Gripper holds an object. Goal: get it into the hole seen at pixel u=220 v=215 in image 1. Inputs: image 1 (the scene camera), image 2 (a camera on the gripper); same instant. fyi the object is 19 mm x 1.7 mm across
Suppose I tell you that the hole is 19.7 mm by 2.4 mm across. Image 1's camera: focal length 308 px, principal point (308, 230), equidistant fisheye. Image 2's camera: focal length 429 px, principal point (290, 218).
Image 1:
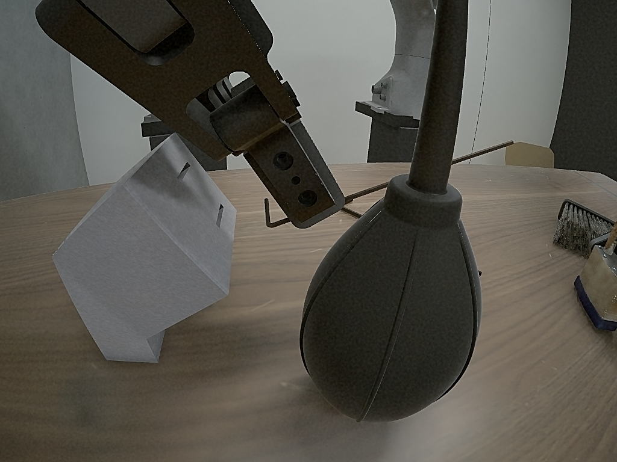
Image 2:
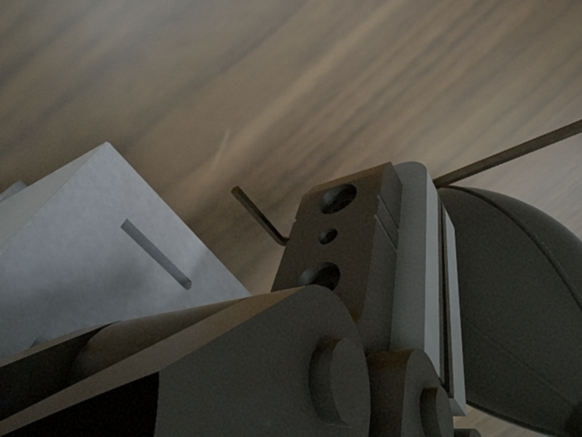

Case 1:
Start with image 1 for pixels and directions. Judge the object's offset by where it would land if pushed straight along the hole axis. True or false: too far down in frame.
True
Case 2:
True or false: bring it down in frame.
False
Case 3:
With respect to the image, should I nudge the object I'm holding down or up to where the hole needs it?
up
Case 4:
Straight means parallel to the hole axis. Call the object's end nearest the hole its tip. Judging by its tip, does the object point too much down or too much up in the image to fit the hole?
up
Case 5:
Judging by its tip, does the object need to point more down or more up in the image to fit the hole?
down
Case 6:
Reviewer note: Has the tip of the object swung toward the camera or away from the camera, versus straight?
The tip has swung 3.4° toward the camera.
